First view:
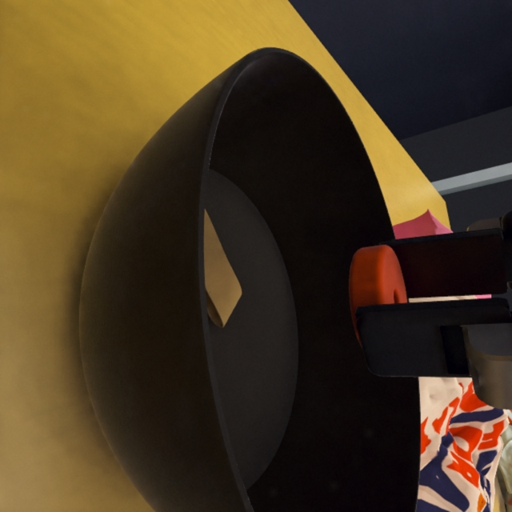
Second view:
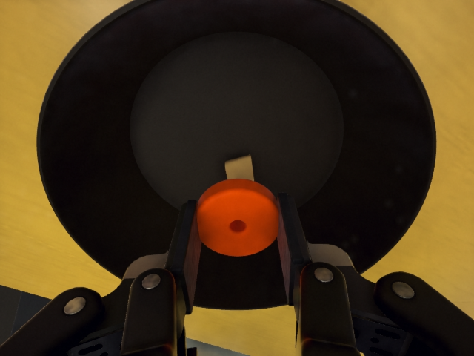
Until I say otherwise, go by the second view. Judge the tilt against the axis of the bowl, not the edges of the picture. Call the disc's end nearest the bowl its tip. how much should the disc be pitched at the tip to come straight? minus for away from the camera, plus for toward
+3°
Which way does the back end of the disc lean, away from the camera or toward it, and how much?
Toward the camera, 3 degrees.
